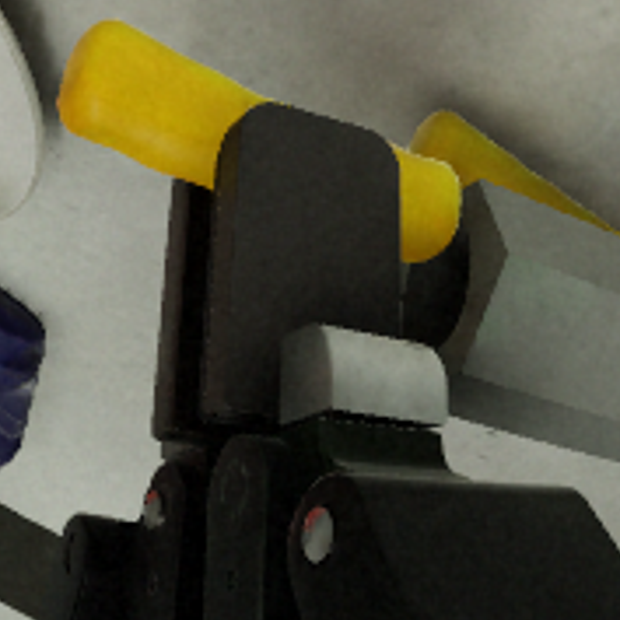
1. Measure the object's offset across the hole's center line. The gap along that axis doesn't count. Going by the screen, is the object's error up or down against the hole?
The error is up on the screen.

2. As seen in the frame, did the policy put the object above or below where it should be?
Above

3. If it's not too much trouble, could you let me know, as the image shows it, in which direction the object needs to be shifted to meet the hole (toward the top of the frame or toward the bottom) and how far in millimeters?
Toward the bottom of the frame, 9.1 mm
